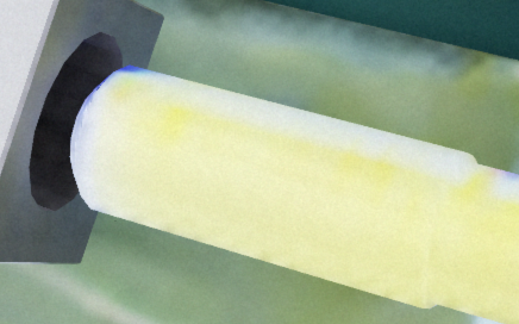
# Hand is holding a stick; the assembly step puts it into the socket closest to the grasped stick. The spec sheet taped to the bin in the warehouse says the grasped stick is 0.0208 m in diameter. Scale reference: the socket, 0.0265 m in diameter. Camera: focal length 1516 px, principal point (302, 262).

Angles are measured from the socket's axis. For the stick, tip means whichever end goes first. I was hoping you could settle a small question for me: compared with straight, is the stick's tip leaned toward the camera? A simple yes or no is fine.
No
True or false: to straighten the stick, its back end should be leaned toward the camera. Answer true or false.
false
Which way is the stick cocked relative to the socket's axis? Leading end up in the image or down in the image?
down
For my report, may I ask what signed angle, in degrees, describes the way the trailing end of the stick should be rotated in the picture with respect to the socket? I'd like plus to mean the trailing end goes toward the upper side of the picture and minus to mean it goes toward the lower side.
-4°
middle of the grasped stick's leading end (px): (98, 133)
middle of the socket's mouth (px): (78, 122)
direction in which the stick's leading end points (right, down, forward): [-0.90, -0.27, 0.34]
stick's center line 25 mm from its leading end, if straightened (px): (258, 192)
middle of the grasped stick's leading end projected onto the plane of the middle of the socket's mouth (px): (77, 126)
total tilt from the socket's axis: 8 degrees
